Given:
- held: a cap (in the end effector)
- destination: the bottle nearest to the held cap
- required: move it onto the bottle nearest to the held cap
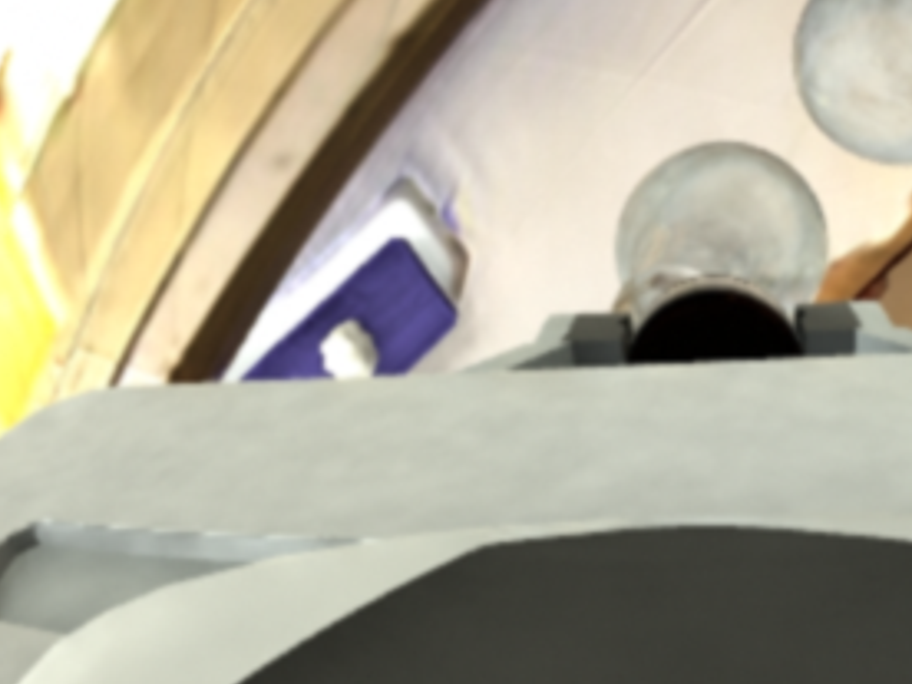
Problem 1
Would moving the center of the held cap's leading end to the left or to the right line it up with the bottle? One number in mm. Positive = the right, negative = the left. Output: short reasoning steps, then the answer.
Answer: Leading end at x=715, y=356, bottle at x=662, y=339
Gap along the axis ≈ 21.0 mm
Pushed straight on, it lands at x=724, y=330
Its miss has a component of 61.9 px to the right
Scale that way ≈ 4.86 px/mm
Offset = 61.9 / 4.86 = 12.7 mm
=> -12.7
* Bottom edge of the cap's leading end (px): x=715, y=435
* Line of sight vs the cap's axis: 14°
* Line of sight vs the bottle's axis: 16°
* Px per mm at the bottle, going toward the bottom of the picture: 4.7
